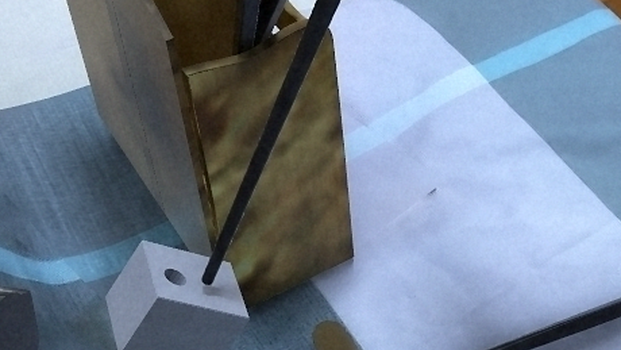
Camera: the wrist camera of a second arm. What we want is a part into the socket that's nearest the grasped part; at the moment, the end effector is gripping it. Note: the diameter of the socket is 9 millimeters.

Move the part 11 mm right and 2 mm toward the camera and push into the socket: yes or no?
No. That move goes the wrong way. Tilt the part's tail end 9° right, pivoting on its leading end. Move the part 11 mm left and 2 mm toward the camera. Then guide it straight in.
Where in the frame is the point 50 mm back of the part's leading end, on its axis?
(254, 172)
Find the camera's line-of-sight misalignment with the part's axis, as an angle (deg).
59°
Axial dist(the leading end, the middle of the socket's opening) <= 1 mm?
no
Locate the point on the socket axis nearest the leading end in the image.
(180, 269)
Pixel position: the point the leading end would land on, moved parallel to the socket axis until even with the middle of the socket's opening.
(201, 289)
